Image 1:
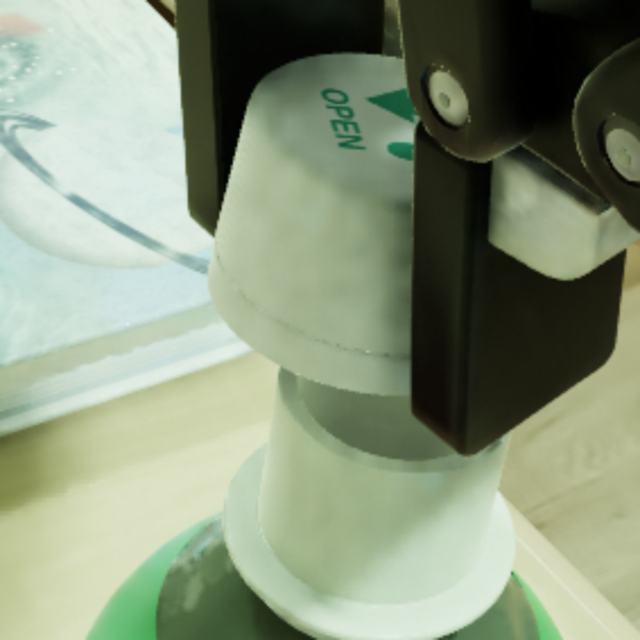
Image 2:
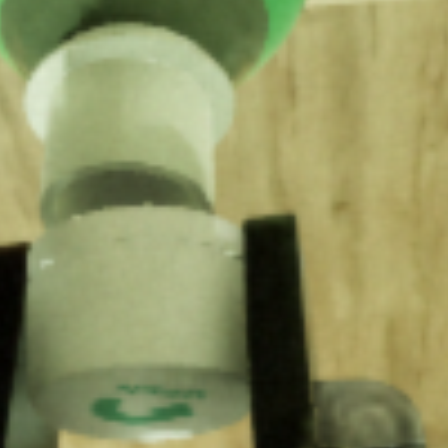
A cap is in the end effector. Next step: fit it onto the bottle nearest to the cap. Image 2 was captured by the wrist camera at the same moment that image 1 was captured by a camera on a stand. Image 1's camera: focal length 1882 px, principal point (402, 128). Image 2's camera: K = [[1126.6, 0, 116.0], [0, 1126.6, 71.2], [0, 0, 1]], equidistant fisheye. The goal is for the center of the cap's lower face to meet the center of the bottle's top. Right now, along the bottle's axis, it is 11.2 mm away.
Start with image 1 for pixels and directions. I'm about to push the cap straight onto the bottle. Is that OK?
No. Swing the cap's rear end 3 deg to the left and 5 deg toward the viewer, pivoting on its leading end. Shift the cap 5.7 mm to the right and 1.2 mm away from the viewer. Then slide it straight on.
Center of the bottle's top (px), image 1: (398, 386)
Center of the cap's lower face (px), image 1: (358, 300)
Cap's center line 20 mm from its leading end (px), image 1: (401, 131)
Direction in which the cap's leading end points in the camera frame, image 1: [-0.22, 0.86, 0.47]
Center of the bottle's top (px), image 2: (126, 215)
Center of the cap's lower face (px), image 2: (141, 261)
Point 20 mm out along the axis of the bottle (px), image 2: (122, 337)
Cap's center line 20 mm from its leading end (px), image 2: (145, 402)
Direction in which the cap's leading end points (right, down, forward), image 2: [-0.02, -0.80, 0.60]
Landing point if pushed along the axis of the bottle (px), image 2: (143, 194)
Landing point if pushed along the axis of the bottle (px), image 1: (342, 383)
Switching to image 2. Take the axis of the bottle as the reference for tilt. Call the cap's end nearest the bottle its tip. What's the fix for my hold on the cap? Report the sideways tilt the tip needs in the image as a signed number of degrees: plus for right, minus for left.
3°
